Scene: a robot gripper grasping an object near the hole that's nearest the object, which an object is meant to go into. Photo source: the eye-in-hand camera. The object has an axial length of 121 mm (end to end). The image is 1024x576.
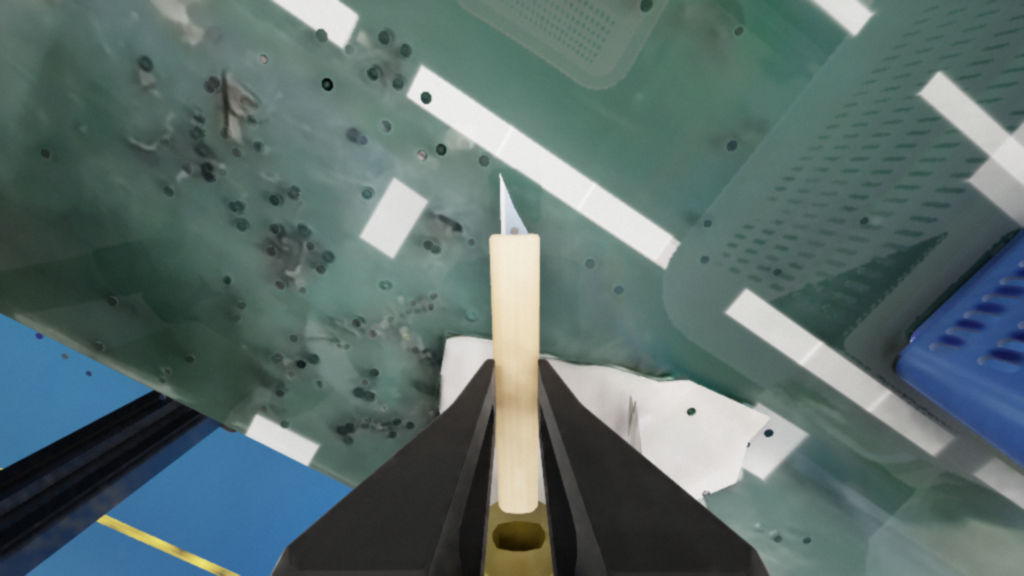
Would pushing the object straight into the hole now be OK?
Yes. It's lined up and straight, so push it straight in.
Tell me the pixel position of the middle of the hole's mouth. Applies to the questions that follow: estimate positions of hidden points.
(518, 535)
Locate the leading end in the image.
(518, 507)
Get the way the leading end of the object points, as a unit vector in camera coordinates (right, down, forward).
[0.02, 0.97, 0.25]
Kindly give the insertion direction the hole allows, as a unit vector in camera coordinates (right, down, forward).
[0.02, 0.97, 0.26]
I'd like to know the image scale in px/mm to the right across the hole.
2.6
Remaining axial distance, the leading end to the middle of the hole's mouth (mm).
12 mm
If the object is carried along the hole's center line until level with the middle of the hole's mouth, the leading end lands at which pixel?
(518, 531)
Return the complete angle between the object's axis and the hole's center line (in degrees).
1°
